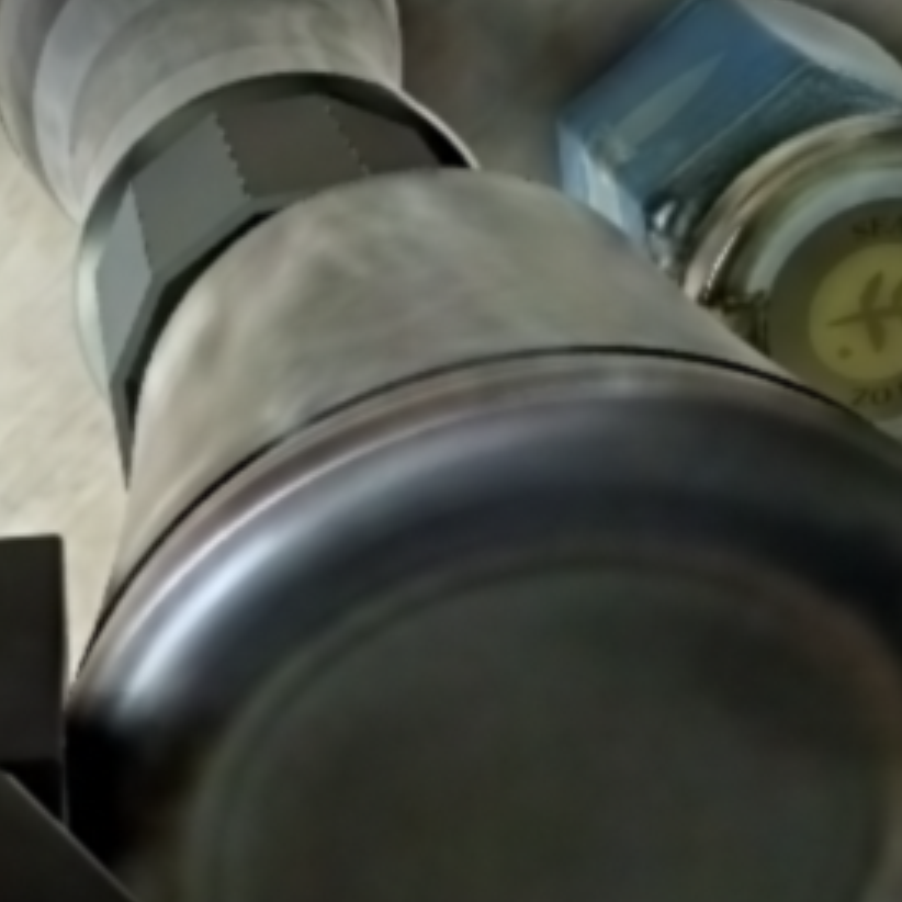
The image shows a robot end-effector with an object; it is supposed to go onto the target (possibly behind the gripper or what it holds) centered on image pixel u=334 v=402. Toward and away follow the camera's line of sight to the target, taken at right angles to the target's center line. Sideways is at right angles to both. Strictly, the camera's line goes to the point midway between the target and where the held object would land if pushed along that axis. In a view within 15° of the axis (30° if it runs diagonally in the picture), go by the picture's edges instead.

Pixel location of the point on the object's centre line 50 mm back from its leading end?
(524, 758)
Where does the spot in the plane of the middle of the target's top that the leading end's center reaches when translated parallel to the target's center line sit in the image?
(380, 363)
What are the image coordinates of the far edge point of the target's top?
(416, 586)
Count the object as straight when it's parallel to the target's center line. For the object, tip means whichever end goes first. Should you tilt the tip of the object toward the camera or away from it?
away
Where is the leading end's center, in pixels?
(413, 431)
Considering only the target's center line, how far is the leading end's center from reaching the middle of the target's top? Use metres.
0.0182 m
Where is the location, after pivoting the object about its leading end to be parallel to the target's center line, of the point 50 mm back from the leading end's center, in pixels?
(542, 699)
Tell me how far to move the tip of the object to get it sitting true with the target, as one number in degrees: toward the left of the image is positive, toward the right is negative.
3.0°
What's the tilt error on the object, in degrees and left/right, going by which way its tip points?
3.0° right
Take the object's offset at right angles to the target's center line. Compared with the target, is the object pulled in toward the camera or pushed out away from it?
Pulled in
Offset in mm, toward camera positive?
1.7 mm
